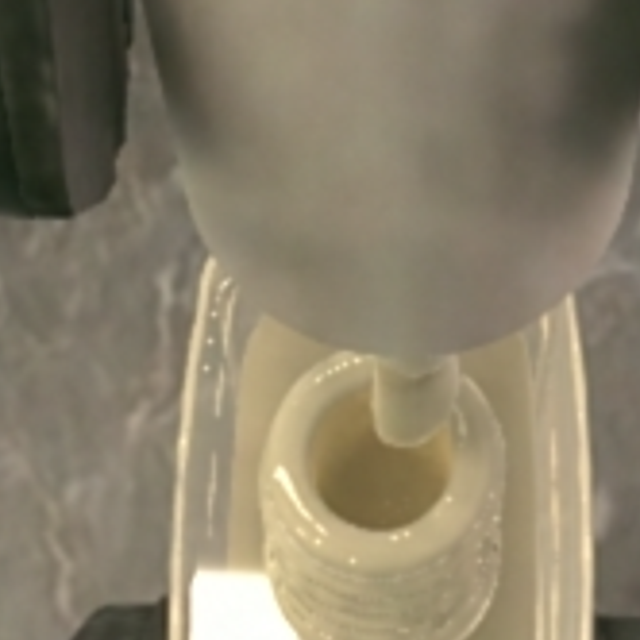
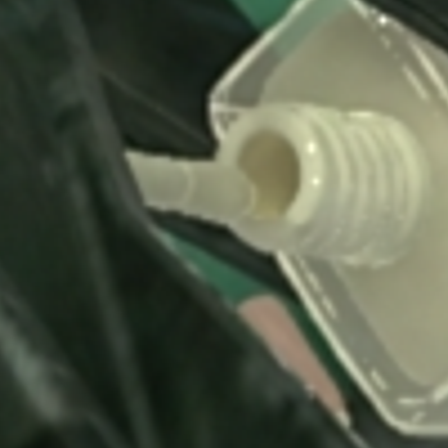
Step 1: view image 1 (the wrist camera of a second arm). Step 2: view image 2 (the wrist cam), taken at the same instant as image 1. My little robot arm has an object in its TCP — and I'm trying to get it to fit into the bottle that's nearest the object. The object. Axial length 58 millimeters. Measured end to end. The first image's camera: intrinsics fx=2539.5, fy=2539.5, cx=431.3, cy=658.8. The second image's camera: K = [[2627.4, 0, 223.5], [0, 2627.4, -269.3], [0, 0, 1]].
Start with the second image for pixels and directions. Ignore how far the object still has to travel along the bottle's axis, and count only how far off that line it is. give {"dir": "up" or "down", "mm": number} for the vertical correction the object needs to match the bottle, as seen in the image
{"dir": "up", "mm": 1.9}
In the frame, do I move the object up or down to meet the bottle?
up
